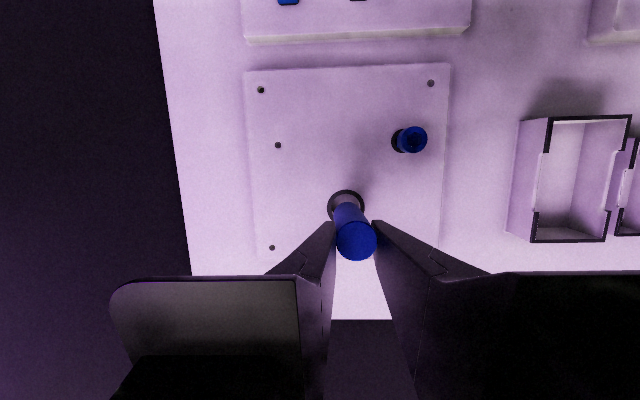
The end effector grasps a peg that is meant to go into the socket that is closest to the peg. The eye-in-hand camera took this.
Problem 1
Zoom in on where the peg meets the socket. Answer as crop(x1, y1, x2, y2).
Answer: crop(280, 180, 390, 290)
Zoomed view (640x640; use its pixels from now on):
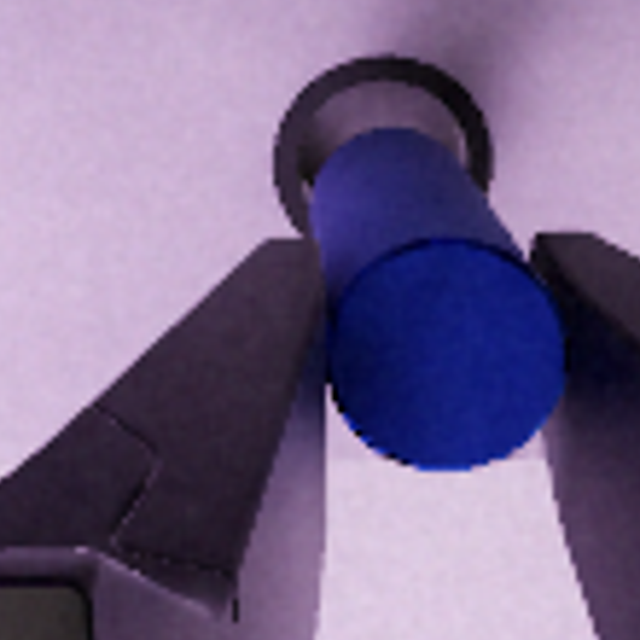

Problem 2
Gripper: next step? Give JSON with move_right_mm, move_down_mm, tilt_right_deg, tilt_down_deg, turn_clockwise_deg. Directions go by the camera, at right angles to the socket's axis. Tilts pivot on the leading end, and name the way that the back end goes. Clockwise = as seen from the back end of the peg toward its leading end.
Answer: {"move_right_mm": -0.8, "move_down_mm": -3.6, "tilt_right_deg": 0, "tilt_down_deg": 4, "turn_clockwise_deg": 0}

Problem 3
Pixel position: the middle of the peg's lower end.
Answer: (391, 206)

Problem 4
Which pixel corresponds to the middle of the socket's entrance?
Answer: (382, 164)

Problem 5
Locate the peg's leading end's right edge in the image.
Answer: (473, 206)

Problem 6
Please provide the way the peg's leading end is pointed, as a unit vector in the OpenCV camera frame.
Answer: [0.04, -0.14, 0.99]

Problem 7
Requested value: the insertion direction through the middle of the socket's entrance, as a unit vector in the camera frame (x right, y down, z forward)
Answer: [0.03, -0.20, 0.98]

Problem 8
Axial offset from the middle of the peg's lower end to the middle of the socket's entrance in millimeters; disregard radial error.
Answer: Can't tell exactly from nearly end-on: probably 0 to 8 mm. A side view would settle it.

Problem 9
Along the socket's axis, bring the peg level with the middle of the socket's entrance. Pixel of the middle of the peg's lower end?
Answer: (389, 198)
